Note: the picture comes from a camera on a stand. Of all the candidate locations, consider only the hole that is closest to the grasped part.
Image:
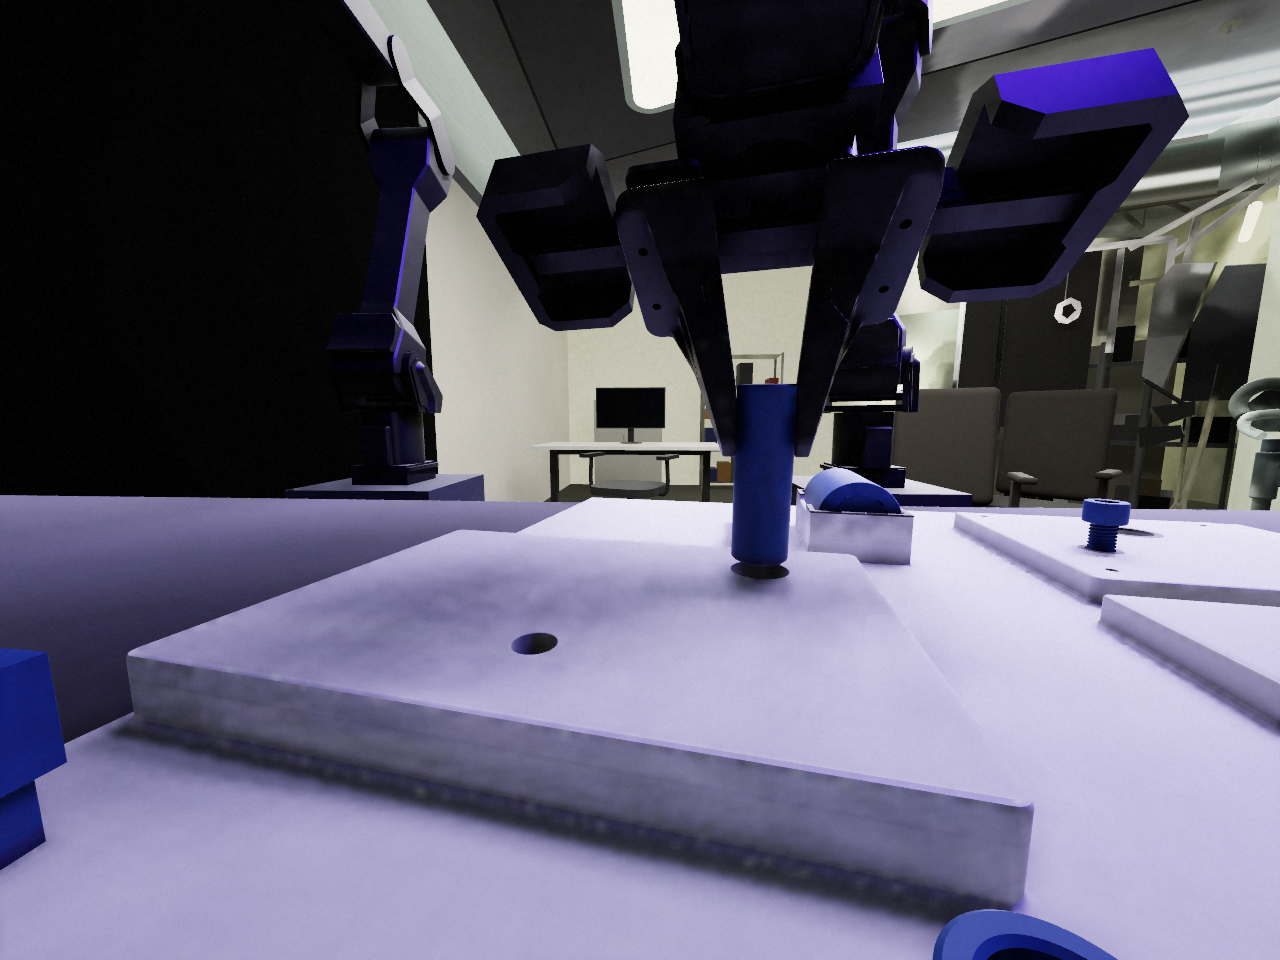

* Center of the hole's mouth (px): (759, 569)
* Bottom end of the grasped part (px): (758, 556)
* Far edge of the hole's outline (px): (759, 561)
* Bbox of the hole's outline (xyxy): [730, 560, 789, 578]
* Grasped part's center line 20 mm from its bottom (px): (761, 489)
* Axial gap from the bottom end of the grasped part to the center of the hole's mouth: 4.4 mm
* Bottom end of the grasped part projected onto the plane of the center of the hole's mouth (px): (758, 570)
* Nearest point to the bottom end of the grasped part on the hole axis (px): (759, 554)
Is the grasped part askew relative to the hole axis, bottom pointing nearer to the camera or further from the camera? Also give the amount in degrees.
Further, 5°
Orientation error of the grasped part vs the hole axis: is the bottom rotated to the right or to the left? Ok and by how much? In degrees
Left, 1°
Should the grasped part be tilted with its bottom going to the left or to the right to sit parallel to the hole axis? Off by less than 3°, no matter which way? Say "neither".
neither
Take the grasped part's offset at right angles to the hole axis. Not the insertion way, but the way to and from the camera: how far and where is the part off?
1.5 mm too close to the camera
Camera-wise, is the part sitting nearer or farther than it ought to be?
nearer
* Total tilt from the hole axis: 5°
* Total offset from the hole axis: 1.5 mm
